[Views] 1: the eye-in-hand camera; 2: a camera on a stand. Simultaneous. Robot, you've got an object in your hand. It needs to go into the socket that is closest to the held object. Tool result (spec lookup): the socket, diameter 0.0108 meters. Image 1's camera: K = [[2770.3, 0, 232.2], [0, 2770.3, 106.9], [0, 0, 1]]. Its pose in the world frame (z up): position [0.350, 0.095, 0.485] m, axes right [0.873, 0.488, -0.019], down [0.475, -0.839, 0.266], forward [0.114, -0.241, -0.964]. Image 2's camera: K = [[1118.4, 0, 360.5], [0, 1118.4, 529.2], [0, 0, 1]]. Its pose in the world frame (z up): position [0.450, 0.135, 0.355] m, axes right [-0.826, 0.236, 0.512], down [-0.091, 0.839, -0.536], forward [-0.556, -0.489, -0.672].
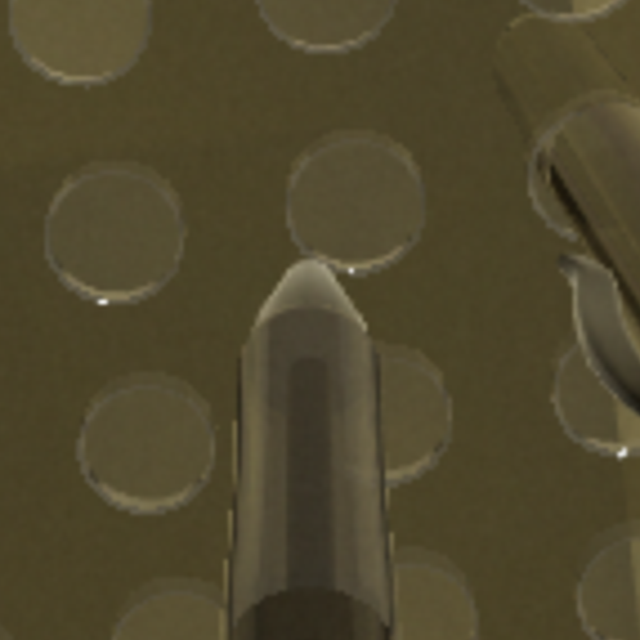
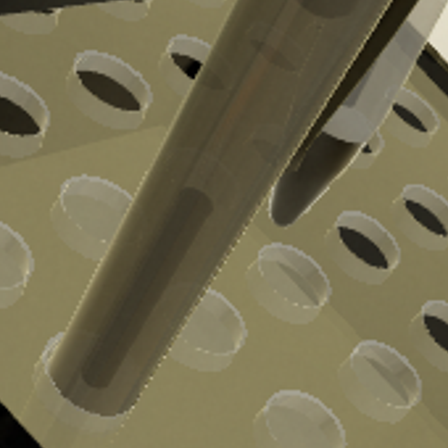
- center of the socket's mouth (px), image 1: (355, 207)
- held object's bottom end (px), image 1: (309, 276)
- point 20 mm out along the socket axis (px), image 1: (361, 285)
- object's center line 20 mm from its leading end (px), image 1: (309, 394)
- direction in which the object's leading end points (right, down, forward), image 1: [0.02, -0.36, 0.93]
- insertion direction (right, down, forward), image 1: [0.02, -0.27, 0.96]
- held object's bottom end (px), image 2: (279, 220)
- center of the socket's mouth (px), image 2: (204, 318)
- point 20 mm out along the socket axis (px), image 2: (276, 204)
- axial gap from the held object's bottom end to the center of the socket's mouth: 15.9 mm
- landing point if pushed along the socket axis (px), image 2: (223, 308)
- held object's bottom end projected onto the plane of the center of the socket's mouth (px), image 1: (307, 215)
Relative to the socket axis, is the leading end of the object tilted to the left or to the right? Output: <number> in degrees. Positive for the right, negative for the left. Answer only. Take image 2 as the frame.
5
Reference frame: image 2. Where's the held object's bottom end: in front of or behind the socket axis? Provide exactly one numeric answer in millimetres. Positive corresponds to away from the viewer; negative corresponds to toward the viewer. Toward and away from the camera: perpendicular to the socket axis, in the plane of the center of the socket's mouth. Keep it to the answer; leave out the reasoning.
3.8
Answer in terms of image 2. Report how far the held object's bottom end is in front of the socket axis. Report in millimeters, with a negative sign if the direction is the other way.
-3.8
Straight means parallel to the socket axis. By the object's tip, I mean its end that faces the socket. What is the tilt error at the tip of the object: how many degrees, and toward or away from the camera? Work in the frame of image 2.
3° toward the camera
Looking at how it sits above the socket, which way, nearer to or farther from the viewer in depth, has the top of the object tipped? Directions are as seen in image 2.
Away from the viewer
